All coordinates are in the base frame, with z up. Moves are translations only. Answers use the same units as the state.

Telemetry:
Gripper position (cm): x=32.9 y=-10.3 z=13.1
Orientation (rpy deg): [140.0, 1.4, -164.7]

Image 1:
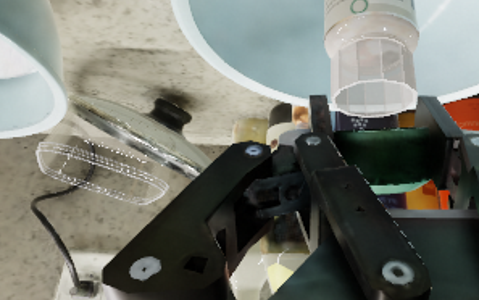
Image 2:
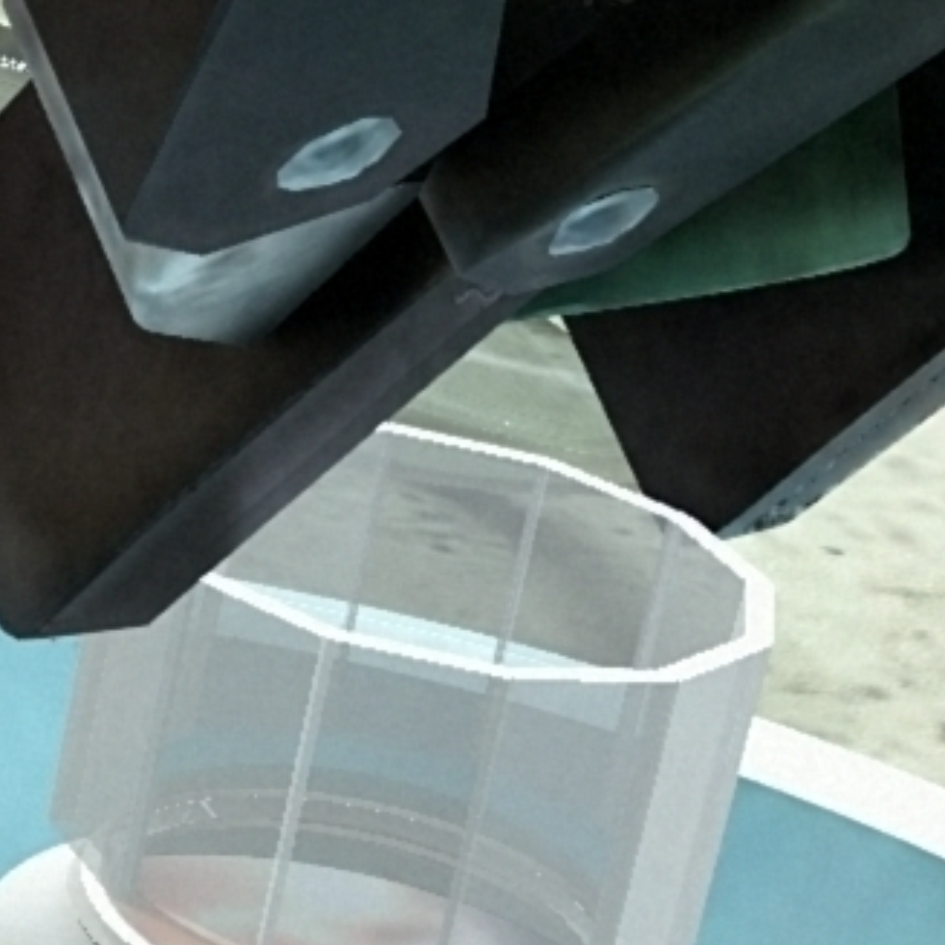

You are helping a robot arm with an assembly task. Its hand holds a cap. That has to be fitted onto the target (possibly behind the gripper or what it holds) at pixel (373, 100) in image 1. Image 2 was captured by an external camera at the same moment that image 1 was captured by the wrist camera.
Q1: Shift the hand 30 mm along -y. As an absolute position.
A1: x=32.9 y=-13.3 z=13.1
